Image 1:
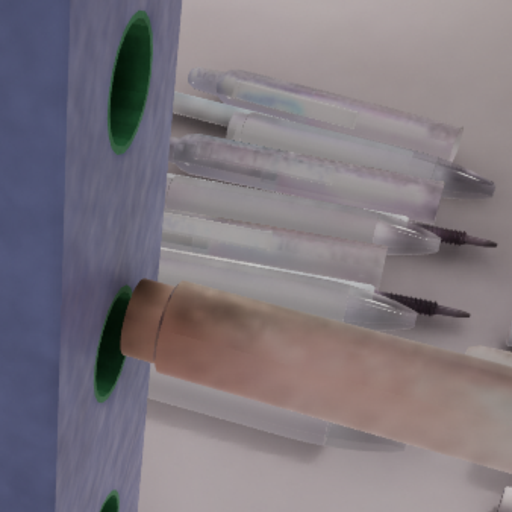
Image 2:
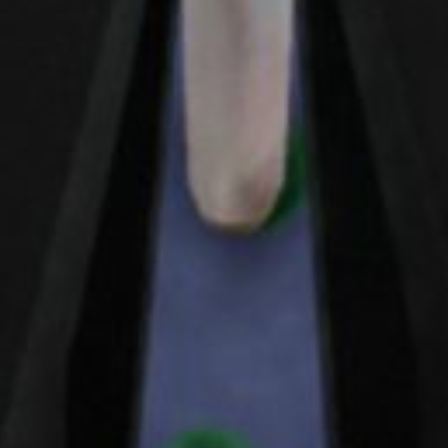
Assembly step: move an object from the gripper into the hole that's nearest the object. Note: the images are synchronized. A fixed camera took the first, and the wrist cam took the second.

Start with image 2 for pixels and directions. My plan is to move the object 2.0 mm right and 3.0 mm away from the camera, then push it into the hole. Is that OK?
Yes. It's already straight, so go ahead.
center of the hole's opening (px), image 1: (114, 344)
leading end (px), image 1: (134, 317)
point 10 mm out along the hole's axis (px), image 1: (196, 363)
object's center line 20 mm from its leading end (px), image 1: (303, 363)
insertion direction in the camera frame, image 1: [-0.94, -0.24, 0.25]
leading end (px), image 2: (236, 190)
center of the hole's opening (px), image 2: (252, 167)
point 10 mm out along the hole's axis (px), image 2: (251, 123)
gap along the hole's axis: 1.8 mm
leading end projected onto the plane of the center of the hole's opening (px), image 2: (236, 197)
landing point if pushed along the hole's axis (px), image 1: (120, 313)

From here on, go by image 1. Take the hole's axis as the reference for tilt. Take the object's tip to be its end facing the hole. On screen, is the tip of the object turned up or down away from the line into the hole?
up

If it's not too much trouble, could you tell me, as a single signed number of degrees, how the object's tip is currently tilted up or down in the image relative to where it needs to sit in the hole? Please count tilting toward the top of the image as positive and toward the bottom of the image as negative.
+2°
